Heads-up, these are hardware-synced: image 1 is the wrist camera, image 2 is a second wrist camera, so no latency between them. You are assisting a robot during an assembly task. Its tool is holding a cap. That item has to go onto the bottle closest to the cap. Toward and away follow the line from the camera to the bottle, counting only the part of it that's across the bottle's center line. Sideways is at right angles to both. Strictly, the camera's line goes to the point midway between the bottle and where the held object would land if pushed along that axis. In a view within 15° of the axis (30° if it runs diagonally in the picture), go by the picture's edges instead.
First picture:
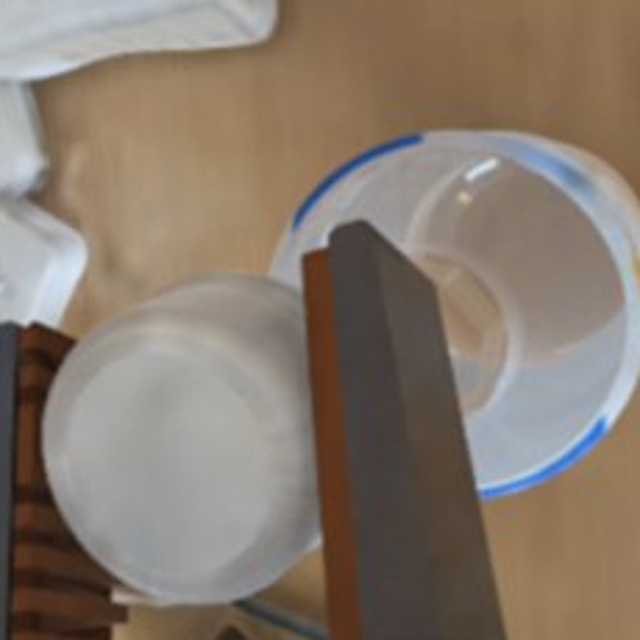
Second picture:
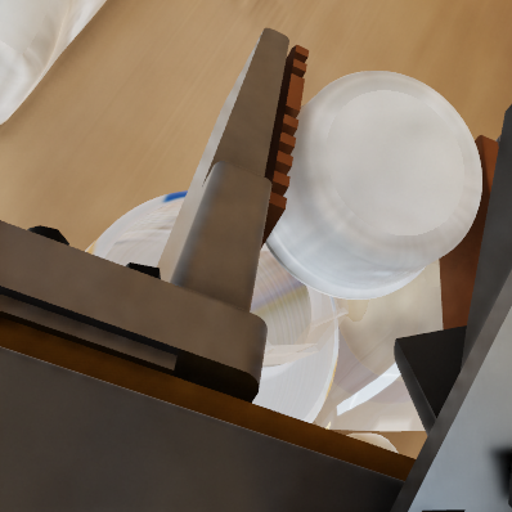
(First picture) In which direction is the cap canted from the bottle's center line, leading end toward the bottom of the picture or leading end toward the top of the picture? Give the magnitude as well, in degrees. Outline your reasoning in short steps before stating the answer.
Leading end at (238, 415)
10 mm back along its center line: (197, 442)
If it were straight, that would be at (204, 436)
The difference has a component of 6.5 px toward the bottom of the picture
At about 10.26 px/mm, that's 6.5 / 10.26 = 0.6 mm
Its back end leans asin(0.6 / 10) = 3° that way, so its leading end points toward the top of the picture
Answer: Up, 3°
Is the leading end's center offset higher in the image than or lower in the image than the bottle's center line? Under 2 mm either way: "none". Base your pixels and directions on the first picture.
none
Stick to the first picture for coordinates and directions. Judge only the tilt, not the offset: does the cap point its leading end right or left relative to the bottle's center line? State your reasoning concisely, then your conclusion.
Leading end at (238, 415)
10 mm back along its center line: (197, 442)
If it were straight, that would be at (204, 436)
The difference has a component of 6.9 px left
At about 9.92 px/mm, that's 6.9 / 9.92 = 0.7 mm
Its back end leans asin(0.7 / 10) = 4° that way, so its leading end points right
Answer: Right
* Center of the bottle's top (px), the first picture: (397, 357)
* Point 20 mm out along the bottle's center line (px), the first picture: (362, 386)
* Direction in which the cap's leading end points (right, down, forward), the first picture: [0.49, -0.18, 0.85]
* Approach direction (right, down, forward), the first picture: [0.43, -0.13, 0.89]
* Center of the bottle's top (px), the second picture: (289, 287)
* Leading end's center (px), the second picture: (347, 198)
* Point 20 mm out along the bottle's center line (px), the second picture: (342, 260)
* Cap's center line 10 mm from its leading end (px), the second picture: (375, 177)
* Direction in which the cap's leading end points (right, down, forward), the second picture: [-0.45, 0.38, 0.81]
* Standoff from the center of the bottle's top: 36.6 mm
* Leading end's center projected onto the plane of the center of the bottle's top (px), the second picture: (249, 259)
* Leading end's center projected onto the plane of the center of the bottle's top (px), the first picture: (329, 358)
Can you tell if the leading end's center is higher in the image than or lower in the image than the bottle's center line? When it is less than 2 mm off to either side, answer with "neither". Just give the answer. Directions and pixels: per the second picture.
Higher
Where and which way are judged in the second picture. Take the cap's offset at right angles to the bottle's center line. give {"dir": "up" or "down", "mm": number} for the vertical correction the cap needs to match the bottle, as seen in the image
{"dir": "down", "mm": 7.9}
